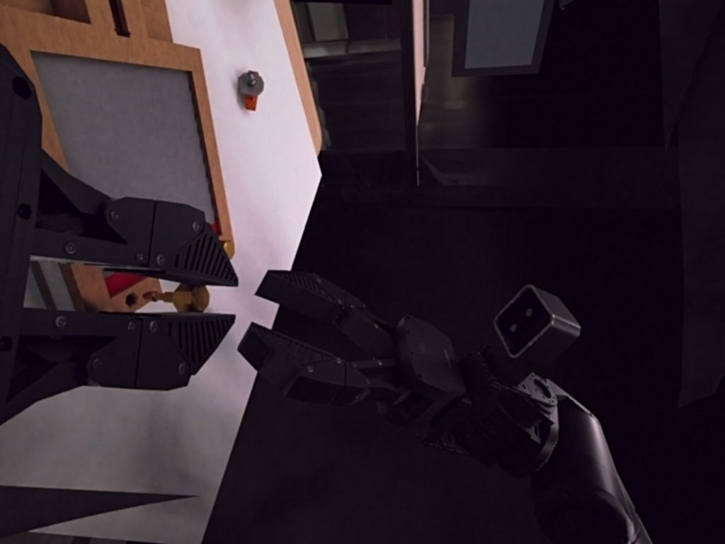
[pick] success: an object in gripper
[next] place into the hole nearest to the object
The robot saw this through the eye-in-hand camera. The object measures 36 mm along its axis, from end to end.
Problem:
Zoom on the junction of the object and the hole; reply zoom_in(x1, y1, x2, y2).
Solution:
zoom_in(90, 210, 230, 350)
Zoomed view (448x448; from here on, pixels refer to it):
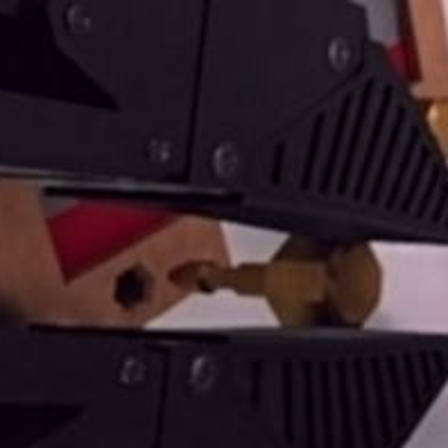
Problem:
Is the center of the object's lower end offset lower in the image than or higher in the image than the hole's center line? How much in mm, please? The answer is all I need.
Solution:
Higher, 2.9 mm
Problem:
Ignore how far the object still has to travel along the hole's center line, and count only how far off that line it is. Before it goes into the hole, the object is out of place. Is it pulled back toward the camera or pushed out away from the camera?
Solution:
Pulled back
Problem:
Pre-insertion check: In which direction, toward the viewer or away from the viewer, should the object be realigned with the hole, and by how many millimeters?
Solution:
Away from the viewer, 7.2 mm
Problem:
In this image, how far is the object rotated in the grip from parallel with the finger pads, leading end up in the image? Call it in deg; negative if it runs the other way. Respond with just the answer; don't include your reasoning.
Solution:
-0.1
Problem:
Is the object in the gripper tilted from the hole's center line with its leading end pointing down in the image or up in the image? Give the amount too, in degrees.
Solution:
Down, 1.0 deg
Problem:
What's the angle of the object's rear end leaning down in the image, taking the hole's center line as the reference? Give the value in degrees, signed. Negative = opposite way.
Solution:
-1.0
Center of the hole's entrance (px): (134, 290)
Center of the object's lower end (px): (171, 275)
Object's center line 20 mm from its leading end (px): (272, 280)
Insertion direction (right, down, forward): [-0.98, -0.05, 0.20]
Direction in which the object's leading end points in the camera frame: [-0.98, -0.03, 0.21]
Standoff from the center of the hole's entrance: 13.5 mm
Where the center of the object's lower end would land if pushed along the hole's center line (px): (104, 271)
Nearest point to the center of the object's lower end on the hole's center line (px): (199, 294)
